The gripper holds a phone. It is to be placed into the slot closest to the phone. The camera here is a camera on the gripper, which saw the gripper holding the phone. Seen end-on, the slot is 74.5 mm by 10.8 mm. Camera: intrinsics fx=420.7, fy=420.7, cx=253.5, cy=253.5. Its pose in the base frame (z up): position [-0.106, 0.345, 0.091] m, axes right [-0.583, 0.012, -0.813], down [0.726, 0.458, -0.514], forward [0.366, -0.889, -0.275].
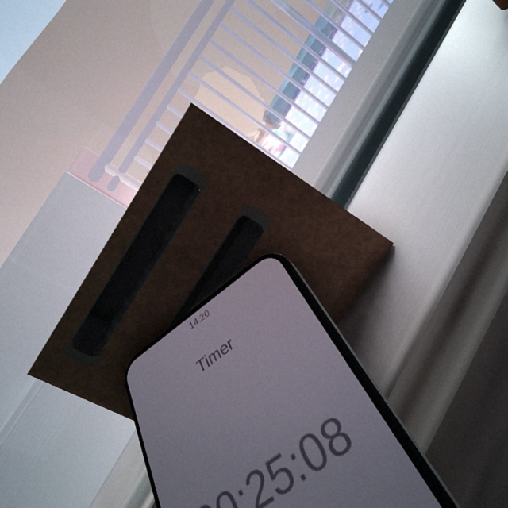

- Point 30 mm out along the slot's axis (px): (205, 338)
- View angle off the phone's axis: 55.6°
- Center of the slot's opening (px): (200, 304)
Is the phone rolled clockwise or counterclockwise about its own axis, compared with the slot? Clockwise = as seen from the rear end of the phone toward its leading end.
Clockwise
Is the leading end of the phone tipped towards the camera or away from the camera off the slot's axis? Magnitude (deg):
33.4° towards
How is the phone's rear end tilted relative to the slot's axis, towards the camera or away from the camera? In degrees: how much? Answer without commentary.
33.4° away
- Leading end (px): (200, 309)
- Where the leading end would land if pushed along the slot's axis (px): (199, 302)
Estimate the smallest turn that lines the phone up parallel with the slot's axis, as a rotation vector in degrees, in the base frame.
[30, 9, 16]
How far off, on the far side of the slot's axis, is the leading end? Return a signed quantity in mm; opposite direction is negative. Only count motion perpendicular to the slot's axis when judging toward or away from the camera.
-0.8
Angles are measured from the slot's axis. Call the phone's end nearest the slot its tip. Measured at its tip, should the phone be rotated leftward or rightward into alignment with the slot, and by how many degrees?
Rightward, 12.4°
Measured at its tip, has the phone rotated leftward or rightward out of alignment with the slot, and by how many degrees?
Leftward, 12.4°
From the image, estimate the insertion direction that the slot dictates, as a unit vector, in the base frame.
[0.28, -0.96, 0.00]
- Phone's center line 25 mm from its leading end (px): (227, 368)
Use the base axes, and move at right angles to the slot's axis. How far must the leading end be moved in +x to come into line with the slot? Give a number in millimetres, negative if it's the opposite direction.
+0.6
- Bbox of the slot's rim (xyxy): [136, 213, 265, 389]
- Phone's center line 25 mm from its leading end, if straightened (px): (205, 339)
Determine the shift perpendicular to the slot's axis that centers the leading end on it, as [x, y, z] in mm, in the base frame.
[0.6, 0.2, -0.6]
